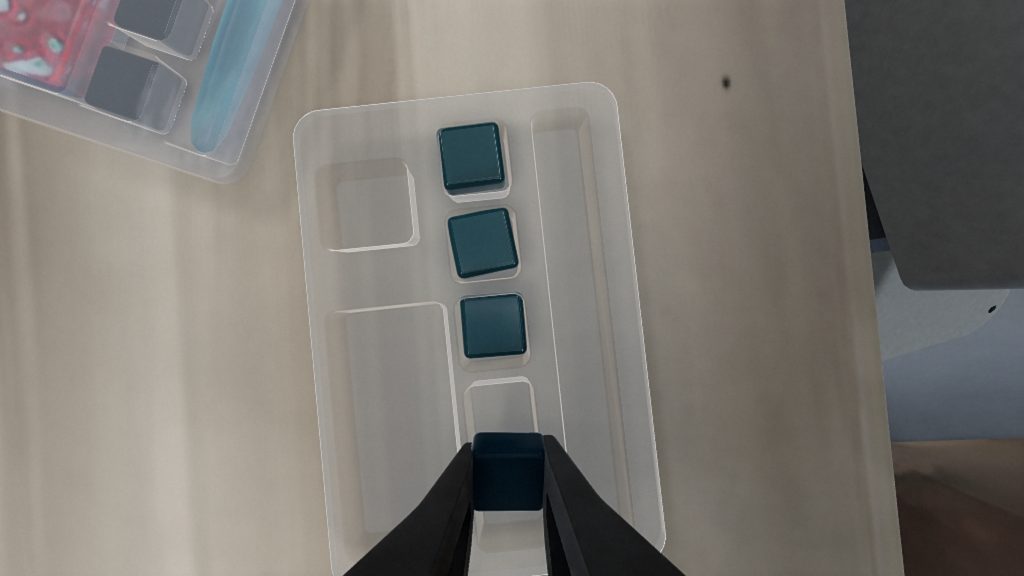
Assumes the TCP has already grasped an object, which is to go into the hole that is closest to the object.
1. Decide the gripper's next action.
Tilt the object's back end 2.5° left and 17.8° to the near side, pivoting on its leading end. Turn it 6.8° counterclockwise, as seen from its back end. Shift the object 2.7 mm left and 8.8 mm to the near side. Then guide it straight in.

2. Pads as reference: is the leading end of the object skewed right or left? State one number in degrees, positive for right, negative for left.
-1.3

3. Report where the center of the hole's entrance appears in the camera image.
[501, 421]

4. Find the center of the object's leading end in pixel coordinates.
[508, 458]

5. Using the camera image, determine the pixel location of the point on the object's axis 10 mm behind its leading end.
[508, 485]

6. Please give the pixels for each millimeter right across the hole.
3.2

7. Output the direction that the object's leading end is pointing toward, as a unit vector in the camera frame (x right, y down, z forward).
[-0.02, -0.28, 0.96]

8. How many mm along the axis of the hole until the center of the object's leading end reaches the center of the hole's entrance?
5.6 mm

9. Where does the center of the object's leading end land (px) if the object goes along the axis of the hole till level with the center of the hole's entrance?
[508, 450]

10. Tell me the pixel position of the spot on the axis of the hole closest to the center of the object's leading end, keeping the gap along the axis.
[500, 427]
